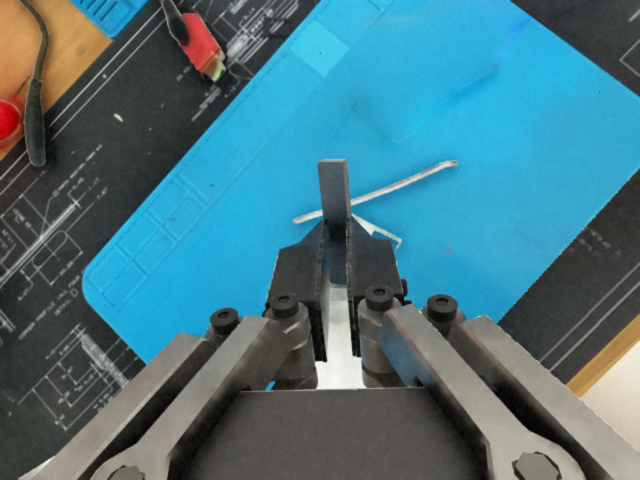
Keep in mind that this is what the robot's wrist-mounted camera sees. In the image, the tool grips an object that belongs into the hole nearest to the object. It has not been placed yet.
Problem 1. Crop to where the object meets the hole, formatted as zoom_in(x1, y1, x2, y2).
zoom_in(260, 180, 420, 340)
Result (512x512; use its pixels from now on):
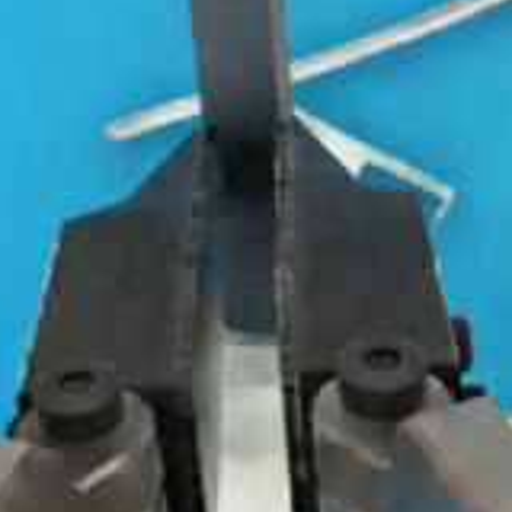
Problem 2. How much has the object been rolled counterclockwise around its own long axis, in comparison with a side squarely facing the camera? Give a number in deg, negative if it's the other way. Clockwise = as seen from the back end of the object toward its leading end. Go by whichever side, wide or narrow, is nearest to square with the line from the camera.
-25
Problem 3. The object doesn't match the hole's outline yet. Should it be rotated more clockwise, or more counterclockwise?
It should be rotated more counterclockwise.
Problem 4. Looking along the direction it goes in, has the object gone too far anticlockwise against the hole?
No
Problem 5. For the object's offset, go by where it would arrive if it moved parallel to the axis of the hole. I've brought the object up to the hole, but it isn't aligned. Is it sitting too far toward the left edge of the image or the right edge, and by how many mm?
The right edge, 3 mm
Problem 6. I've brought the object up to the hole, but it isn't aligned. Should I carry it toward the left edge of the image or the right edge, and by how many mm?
The left edge, 3 mm
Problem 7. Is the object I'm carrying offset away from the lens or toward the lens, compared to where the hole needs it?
It's offset away from the lens.
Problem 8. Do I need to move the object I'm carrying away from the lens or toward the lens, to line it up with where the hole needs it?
I need to move it toward the lens.
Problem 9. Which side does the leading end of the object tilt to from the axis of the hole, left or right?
Right
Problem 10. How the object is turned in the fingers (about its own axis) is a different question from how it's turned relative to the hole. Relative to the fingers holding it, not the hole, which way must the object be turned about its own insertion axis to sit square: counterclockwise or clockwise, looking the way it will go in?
Counterclockwise
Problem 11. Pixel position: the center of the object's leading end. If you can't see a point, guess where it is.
[267, 328]
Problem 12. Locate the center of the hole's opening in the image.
[248, 366]
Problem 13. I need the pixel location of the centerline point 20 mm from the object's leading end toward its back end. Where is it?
[253, 182]
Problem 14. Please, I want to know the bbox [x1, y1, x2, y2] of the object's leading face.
[222, 313, 313, 343]
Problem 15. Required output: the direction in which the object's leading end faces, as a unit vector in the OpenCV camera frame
[0.11, 0.90, 0.43]
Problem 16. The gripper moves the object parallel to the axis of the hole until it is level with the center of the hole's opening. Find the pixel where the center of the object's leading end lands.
[268, 344]
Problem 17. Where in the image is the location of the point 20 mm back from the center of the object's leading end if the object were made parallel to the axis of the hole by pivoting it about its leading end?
[263, 181]
